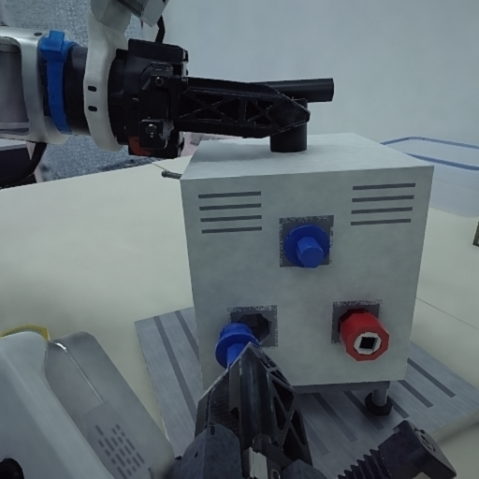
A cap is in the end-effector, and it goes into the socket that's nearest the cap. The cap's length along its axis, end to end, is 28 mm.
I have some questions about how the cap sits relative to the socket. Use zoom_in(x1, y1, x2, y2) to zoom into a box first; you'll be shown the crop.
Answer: zoom_in(160, 270, 290, 400)
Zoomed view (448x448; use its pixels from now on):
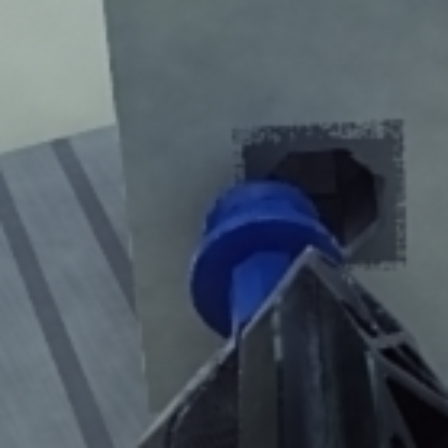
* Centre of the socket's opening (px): (321, 202)
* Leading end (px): (260, 221)
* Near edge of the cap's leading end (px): (257, 175)
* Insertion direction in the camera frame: [-0.02, -0.37, 0.93]
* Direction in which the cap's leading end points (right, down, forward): [-0.08, -0.36, 0.93]
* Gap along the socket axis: 4.9 mm
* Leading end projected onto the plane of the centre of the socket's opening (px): (260, 203)
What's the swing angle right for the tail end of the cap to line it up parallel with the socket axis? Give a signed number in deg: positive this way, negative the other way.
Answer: -4
